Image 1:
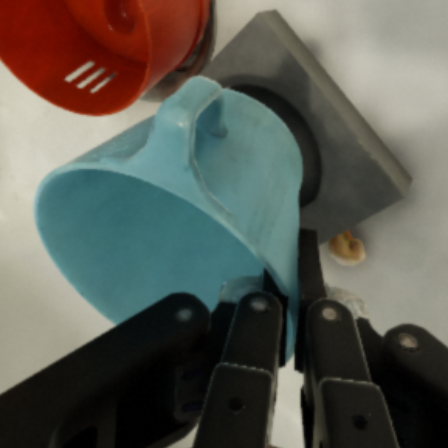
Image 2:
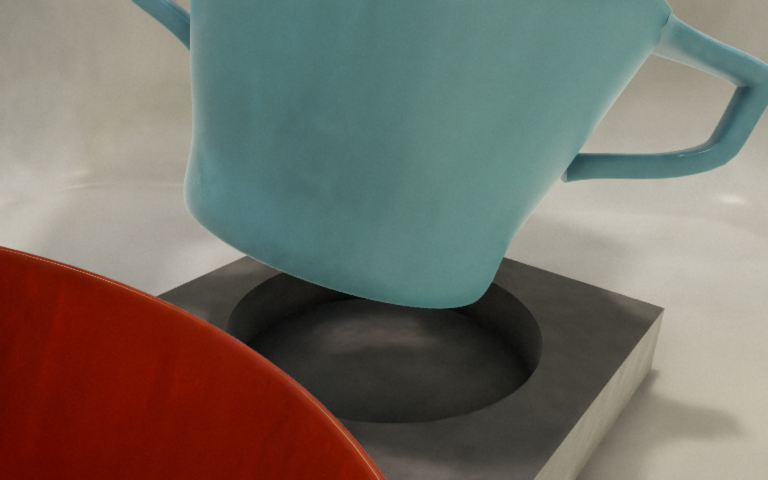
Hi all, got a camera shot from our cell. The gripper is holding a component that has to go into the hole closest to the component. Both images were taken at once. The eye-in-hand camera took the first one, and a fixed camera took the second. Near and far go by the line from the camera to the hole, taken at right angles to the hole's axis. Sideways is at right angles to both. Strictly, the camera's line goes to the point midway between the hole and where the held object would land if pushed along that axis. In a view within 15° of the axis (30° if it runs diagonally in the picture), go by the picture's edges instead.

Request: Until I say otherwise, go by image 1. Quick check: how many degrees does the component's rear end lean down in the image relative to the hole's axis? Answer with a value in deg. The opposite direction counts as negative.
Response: 19
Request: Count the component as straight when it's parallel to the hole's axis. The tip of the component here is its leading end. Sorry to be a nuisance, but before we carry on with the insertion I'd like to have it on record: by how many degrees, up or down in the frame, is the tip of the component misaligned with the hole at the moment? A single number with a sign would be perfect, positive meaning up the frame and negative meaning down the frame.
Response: +19°
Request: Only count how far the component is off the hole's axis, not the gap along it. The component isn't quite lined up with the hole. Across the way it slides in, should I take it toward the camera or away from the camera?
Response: away
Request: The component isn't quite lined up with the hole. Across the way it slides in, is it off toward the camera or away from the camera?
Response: toward
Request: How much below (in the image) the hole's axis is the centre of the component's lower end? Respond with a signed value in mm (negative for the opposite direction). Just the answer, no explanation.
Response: -9
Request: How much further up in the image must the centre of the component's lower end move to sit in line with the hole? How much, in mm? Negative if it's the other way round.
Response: -9
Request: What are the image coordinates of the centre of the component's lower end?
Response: [232, 146]
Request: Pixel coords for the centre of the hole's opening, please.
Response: [253, 154]
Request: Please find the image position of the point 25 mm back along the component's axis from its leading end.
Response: [208, 187]
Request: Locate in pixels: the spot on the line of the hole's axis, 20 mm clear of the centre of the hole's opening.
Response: [232, 171]
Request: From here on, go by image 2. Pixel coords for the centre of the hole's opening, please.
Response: [384, 323]
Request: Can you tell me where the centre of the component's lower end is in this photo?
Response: [334, 247]
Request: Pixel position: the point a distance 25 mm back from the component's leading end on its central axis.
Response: [370, 140]
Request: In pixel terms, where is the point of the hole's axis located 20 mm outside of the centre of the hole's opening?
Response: [388, 246]
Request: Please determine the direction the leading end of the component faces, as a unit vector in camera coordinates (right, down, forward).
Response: [-0.32, 0.92, 0.21]
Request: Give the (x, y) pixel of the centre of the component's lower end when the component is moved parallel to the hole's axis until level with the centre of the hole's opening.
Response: [333, 325]
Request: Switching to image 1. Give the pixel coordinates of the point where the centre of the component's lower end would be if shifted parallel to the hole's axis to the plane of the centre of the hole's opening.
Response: [254, 132]
